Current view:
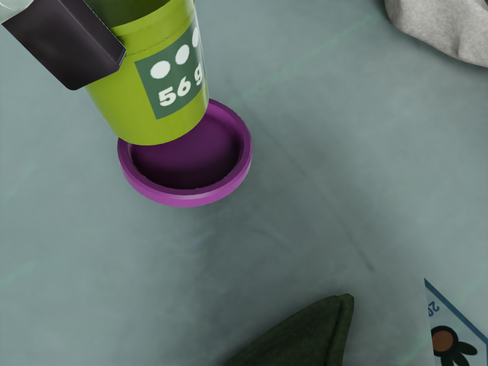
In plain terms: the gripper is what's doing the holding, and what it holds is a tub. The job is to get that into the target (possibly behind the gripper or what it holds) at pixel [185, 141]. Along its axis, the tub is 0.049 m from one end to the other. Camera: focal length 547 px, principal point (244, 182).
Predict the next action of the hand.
Swing the tub's tail end 13° right and 5° closer to the camera, pivoting on its leading end. Shift the tub 9.1 mm right and 5.7 mm closer to the camera. Then push it straight in.
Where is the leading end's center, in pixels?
(158, 108)
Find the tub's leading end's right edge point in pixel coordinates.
(209, 98)
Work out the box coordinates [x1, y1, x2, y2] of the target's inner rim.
[127, 100, 242, 188]
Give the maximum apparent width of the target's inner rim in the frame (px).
115 px
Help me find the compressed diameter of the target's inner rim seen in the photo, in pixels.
88 px
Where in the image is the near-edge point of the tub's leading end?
(158, 146)
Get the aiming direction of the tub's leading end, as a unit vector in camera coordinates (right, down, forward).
[0.16, 0.62, 0.77]
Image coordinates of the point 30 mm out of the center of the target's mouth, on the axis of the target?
(184, 83)
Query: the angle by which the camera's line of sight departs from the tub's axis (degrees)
50°
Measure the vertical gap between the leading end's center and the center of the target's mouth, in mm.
12.4 mm
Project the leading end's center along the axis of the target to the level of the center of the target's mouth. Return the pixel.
(160, 130)
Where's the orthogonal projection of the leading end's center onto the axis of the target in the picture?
(185, 119)
